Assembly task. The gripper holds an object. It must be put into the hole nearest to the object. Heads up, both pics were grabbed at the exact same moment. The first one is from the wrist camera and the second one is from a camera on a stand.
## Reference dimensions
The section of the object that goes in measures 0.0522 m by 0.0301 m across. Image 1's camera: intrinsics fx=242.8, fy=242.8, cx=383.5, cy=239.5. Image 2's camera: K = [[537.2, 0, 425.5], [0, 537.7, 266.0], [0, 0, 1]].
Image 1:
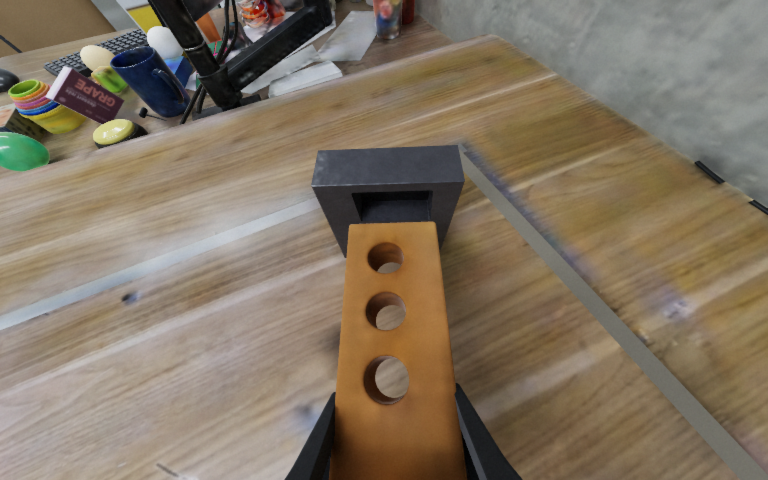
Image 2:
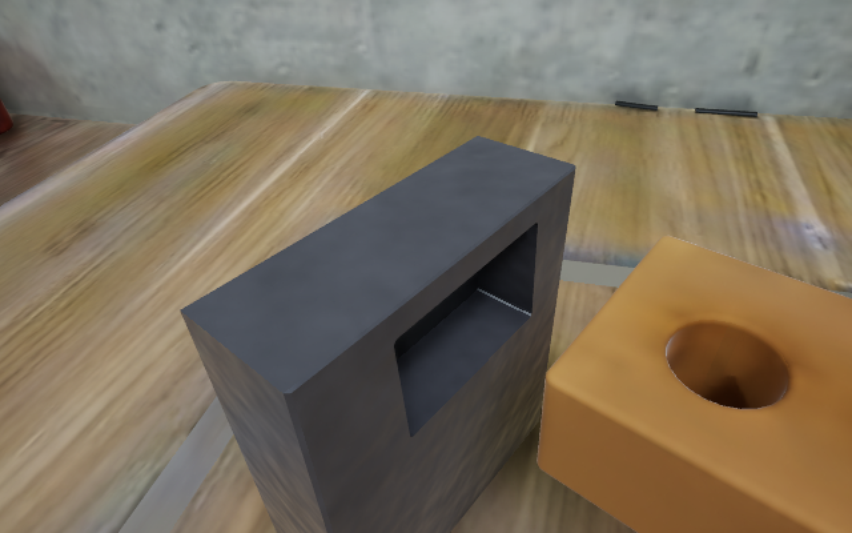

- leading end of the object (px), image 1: (394, 234)
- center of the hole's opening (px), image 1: (393, 207)
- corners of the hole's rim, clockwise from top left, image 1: (351, 192), (436, 190), (430, 219), (358, 221)
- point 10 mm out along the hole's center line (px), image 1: (393, 218)
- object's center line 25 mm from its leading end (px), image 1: (394, 272)
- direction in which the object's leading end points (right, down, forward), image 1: [0.01, -0.88, 0.47]
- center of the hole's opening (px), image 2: (476, 326)
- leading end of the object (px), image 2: (600, 344)
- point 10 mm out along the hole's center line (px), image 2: (509, 344)
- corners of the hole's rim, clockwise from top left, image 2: (393, 341), (542, 217), (531, 316), (405, 444)
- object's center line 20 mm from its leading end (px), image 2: (699, 393)
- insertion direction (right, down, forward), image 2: [-0.76, -0.37, 0.53]
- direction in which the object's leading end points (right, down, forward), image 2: [-0.76, -0.38, 0.53]
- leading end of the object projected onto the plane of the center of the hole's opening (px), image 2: (478, 284)
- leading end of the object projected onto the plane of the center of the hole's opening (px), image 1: (393, 195)
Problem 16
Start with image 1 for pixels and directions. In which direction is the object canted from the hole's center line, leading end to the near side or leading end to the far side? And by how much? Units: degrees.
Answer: 1° to the near side
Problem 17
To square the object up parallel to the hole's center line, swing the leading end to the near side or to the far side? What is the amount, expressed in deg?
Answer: 1° to the far side
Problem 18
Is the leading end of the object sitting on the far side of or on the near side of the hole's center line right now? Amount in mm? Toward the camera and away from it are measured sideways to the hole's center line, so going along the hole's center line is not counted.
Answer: 13.5 mm to the near side
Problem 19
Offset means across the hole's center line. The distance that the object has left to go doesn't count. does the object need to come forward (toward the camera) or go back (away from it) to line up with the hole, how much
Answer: back, 13.5 mm
